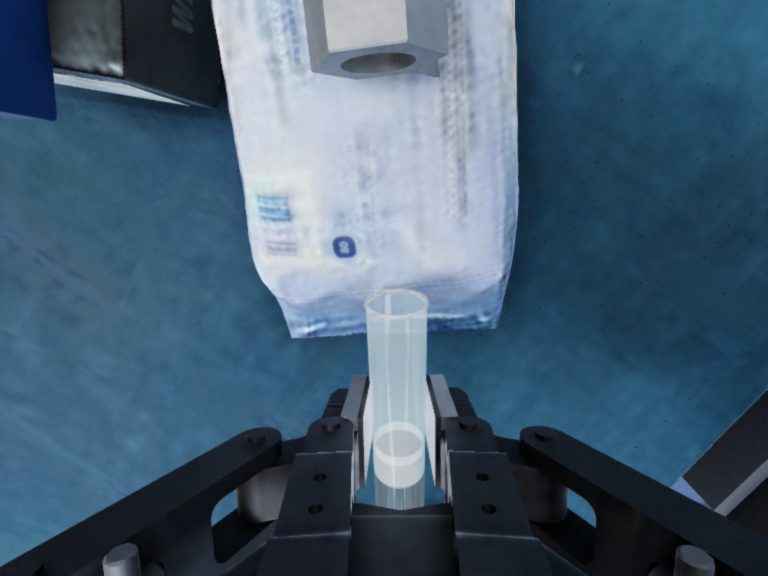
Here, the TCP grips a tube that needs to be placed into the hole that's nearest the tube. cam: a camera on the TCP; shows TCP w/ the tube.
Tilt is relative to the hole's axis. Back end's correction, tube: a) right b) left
a

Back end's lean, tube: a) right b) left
b

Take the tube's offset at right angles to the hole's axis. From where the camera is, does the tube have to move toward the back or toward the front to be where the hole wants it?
back

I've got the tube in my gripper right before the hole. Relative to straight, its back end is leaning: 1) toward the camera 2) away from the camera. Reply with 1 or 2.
2
